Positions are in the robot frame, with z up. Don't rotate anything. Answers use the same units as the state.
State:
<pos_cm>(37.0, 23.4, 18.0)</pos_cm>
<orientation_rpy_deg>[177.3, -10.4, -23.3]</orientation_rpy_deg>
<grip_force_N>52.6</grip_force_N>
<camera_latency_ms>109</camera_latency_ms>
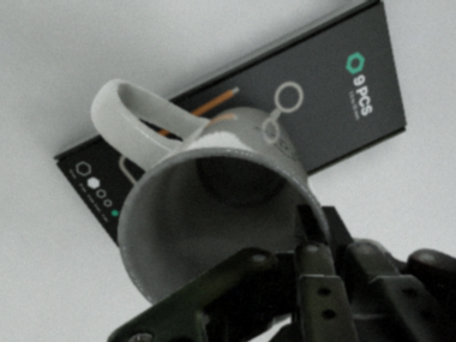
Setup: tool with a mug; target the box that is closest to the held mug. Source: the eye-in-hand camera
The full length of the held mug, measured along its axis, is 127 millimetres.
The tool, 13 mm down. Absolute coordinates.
(37.0, 23.4, 16.7)
